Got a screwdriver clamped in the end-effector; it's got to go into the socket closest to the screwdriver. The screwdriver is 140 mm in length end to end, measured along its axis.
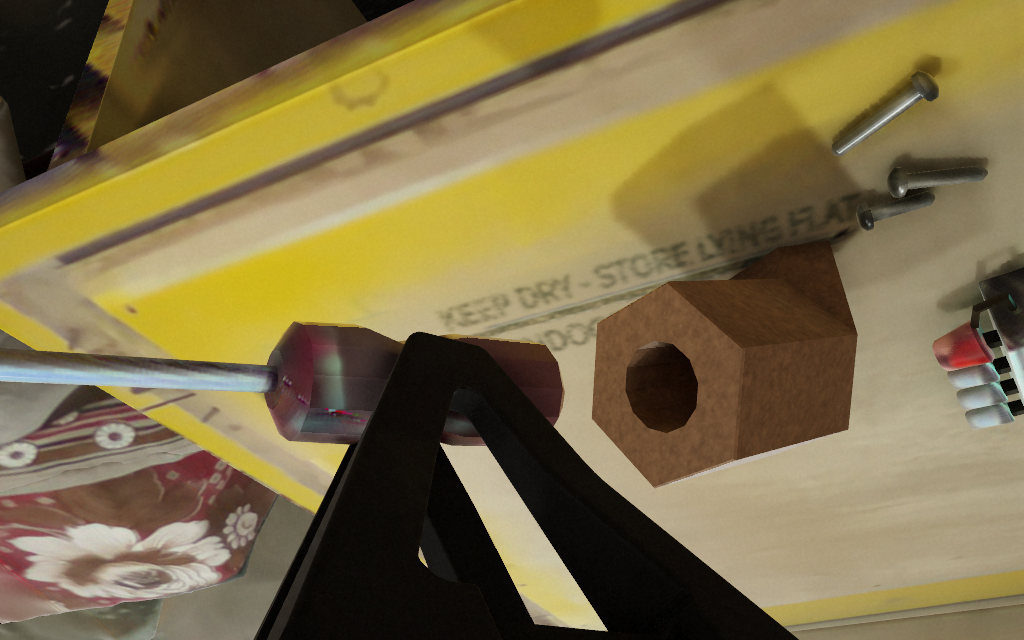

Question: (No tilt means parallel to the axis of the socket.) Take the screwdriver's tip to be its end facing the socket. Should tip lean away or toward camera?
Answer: away

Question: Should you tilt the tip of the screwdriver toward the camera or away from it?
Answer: away

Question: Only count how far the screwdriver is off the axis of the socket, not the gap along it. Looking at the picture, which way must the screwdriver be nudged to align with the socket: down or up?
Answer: Down

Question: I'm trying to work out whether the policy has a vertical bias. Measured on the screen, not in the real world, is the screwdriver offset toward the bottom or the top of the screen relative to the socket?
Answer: Top

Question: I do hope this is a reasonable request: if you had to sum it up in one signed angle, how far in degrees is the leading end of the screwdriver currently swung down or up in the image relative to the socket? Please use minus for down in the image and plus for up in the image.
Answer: -9°

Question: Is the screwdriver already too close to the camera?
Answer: Yes

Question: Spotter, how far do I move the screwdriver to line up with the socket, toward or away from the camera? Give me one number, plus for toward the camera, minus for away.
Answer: -2 mm

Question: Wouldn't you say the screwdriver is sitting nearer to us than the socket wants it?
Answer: Yes
